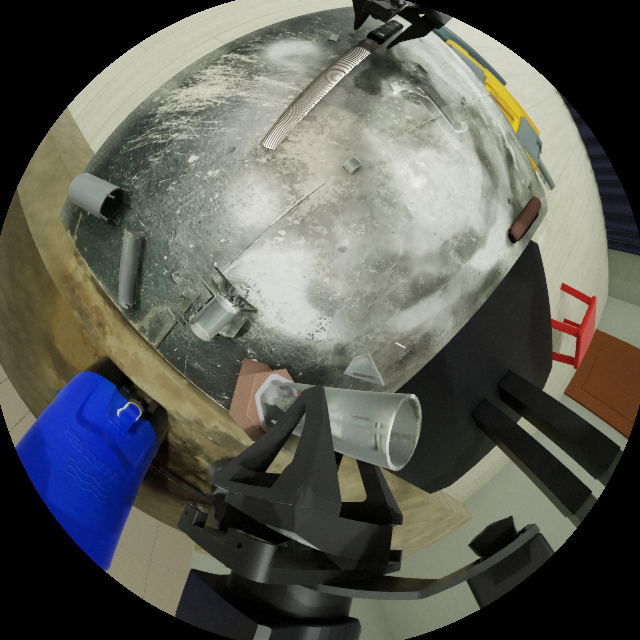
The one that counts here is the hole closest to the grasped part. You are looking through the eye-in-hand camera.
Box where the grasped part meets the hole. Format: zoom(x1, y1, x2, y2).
zoom(240, 250, 470, 480)
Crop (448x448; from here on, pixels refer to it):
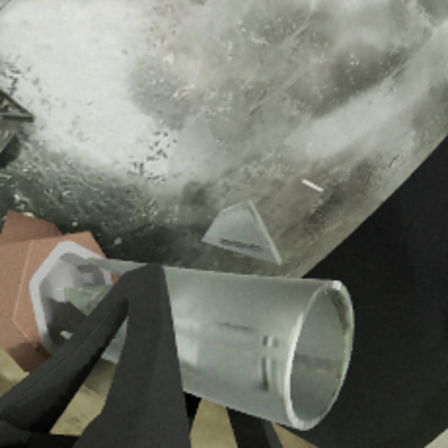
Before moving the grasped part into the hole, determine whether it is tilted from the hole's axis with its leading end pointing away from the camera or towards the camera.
Away
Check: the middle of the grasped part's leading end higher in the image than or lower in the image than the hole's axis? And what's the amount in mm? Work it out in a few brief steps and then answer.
Leading end at (89, 301), hole at (76, 301)
Gap along the axis ≈ 8.1 mm
Pushed straight in, it lands at (76, 302)
Its miss has a component of 0.5 px down in the image
Scale that way ≈ 2.27 px/mm
Offset = 0.5 / 2.27 = 0.2 mm
Answer: 0.2 mm lower
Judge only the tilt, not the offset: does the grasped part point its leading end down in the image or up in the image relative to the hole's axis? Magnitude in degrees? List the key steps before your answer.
Leading end at (89, 301)
50 mm back along its center line: (167, 324)
If it were straight, that would be at (189, 293)
The difference has a component of 27.5 px down in the image
At about 2.86 px/mm, that's 27.5 / 2.86 = 9.6 mm
Its back end leans asin(9.6 / 50) = 11° that way, so its leading end points up in the image
Answer: 11 deg up
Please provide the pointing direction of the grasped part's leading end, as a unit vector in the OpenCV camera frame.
[-0.63, 0.14, 0.76]
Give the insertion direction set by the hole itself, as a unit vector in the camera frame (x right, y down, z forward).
[-0.79, 0.28, 0.54]
